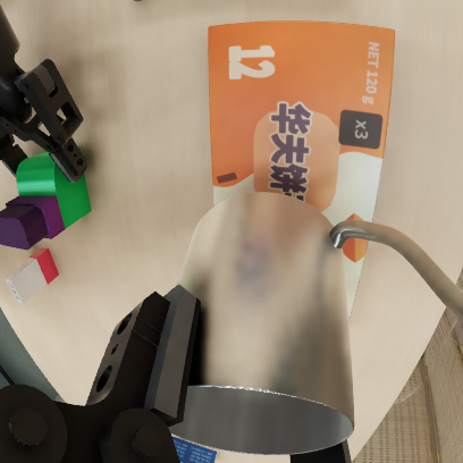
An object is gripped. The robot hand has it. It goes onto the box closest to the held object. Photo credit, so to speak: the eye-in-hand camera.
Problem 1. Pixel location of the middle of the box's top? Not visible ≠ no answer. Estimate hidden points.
x=289, y=236

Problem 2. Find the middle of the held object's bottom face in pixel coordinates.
x=266, y=259

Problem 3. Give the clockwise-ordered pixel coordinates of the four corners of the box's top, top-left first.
x=206, y=23, x=396, y=29, x=334, y=373, x=226, y=355

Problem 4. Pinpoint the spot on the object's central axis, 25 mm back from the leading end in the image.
x=261, y=298

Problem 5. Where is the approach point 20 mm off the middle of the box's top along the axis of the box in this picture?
x=284, y=254

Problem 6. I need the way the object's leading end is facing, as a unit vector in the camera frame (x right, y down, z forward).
[0.08, -0.67, 0.74]

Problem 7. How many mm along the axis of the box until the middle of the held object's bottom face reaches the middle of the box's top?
27.0 mm

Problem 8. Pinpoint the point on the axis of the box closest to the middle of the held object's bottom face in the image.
x=282, y=262

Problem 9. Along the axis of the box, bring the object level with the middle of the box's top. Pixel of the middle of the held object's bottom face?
x=275, y=233

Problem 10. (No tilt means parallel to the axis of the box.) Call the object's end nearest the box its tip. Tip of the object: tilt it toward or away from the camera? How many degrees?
Away, 6°

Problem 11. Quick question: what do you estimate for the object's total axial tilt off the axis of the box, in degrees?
11

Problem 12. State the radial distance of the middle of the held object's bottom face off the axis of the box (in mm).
7.8
